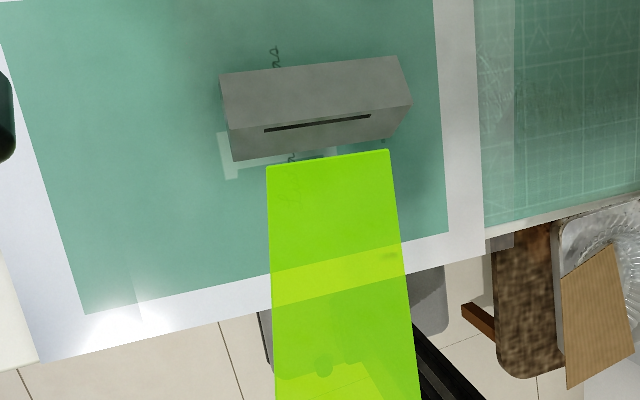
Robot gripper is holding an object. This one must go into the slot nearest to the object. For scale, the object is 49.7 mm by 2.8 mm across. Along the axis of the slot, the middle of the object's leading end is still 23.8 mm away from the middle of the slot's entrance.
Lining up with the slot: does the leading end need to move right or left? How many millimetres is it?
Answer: 1.1 mm right
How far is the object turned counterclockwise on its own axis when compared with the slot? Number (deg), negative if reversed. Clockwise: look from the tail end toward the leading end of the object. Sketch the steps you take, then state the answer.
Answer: Across its leading end, its midline runs from [267, 166] to [387, 149]
Matched to the slot, that would run from [264, 158] to [384, 157]
So it's rolled about 21° counterclockwise
Final answer: +21
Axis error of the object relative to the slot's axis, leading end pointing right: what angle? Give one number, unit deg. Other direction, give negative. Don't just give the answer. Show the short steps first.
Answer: Leading end at [326, 158]
50 mm back along its center line: [336, 286]
If it were straight, that would be at [360, 282]
The difference has a component of 23.6 px left
At about 2.75 px/mm, that's 23.6 / 2.75 = 8.6 mm
Its tail end leans asin(8.6 / 50) = 10° that way, so its leading end points right
Final answer: +10
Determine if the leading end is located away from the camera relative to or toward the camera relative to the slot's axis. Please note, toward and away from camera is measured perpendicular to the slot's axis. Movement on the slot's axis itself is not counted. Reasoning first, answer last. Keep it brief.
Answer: Leading end at [326, 158], slot at [319, 122]
Gap along the axis ≈ 23.8 mm
Pushed straight in, it lands at [311, 106]
Its miss has a component of 17.4 px toward the camera
Scale that way ≈ 1.13 px/mm
Offset = 17.4 / 1.13 = 15.4 mm
Final answer: toward
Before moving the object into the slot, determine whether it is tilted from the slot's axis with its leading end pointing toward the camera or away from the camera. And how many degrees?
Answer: 1 degree toward
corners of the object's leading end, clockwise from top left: [266, 165], [387, 148], [388, 150], [268, 168]
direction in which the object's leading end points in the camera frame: [-0.07, -0.96, 0.26]
